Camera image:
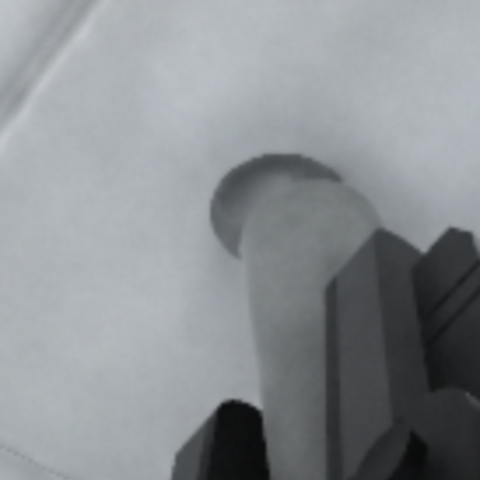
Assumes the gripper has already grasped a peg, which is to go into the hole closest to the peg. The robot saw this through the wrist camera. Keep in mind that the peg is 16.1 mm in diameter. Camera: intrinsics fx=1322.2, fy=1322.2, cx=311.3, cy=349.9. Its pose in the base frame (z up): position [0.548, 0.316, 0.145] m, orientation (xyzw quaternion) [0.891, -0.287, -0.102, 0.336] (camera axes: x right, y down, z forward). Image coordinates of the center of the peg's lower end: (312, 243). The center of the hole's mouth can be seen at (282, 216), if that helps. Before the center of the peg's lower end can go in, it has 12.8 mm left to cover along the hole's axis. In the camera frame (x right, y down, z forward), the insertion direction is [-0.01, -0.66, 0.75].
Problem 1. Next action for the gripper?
Swing the peg's rear end 6° left and 8° farther from the camera, pivoting on its leading end. Shift the peg 3.4 mm left and 5.3 mm farther from the camera. Then push it straight in.

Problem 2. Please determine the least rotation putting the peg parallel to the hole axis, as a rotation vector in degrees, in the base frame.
[3, -9, 0]

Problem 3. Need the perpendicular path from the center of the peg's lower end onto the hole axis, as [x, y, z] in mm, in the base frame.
[-5.9, -2.3, 0.0]

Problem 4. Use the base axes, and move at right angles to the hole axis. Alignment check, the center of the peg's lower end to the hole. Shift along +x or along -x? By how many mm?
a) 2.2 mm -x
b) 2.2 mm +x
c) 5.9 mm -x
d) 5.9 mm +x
c

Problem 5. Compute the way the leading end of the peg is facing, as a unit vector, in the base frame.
[-0.16, -0.05, -0.99]
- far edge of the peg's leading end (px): (313, 305)
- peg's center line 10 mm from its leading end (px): (323, 289)
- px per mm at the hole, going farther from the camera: 6.8
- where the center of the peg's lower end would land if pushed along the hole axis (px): (311, 178)
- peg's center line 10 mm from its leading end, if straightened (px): (313, 300)
